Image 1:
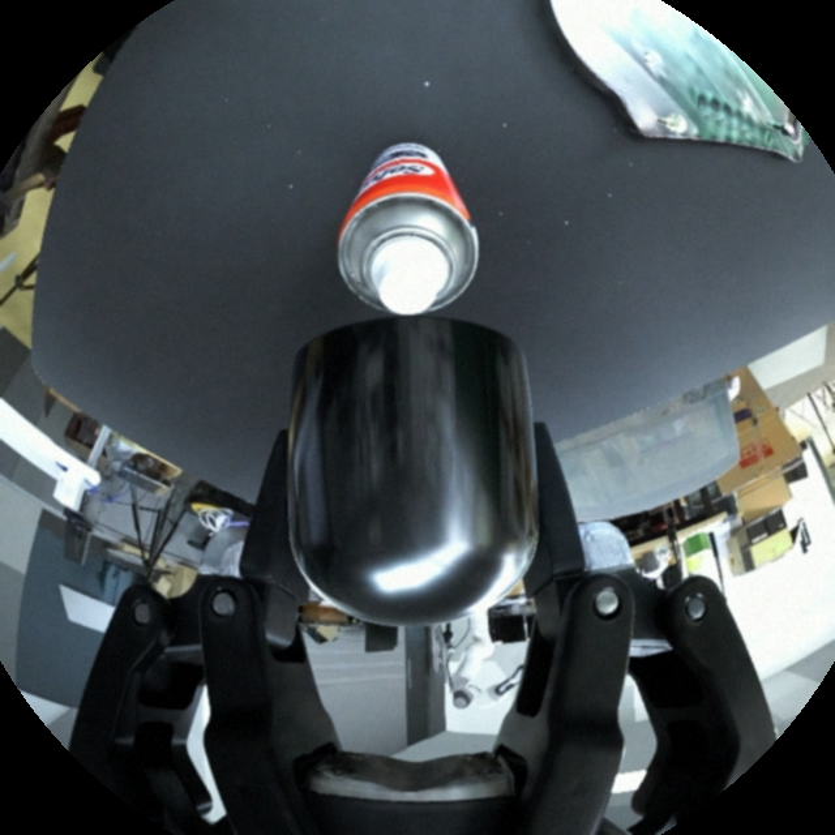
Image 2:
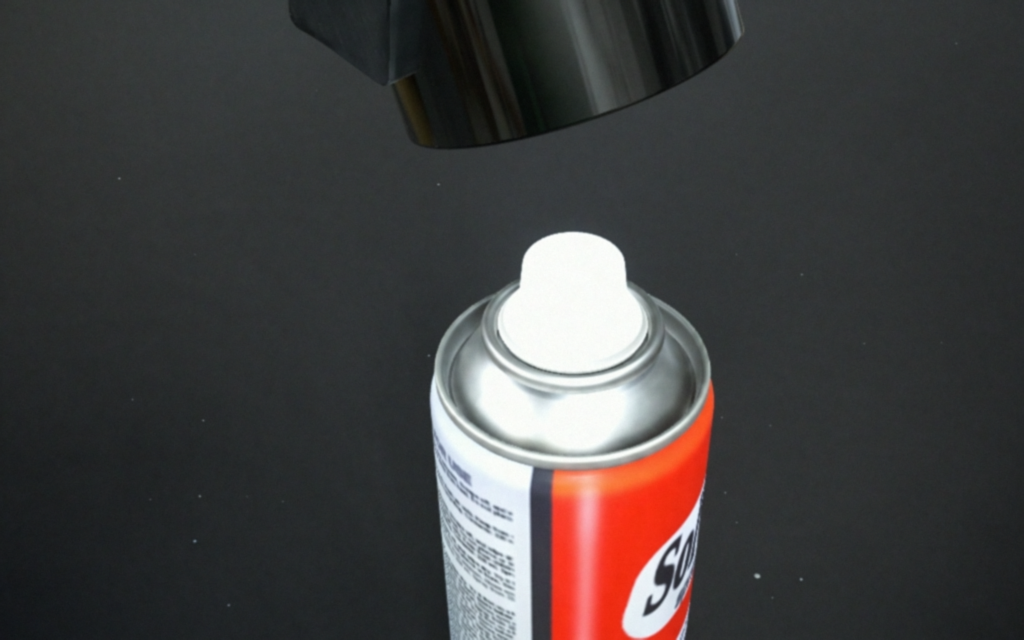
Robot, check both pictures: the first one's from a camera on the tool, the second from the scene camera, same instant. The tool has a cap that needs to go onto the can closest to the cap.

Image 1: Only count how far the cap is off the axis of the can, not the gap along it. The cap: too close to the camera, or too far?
Too far
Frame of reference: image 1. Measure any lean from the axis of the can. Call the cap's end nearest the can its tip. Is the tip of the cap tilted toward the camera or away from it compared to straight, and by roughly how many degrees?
Toward the camera, 22°
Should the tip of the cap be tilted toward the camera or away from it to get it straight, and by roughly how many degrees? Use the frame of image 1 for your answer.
Away from the camera, 22°
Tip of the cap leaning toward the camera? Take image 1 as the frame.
Yes
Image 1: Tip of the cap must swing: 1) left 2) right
2
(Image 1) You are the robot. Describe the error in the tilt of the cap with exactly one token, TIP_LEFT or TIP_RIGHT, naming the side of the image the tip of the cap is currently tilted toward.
TIP_LEFT
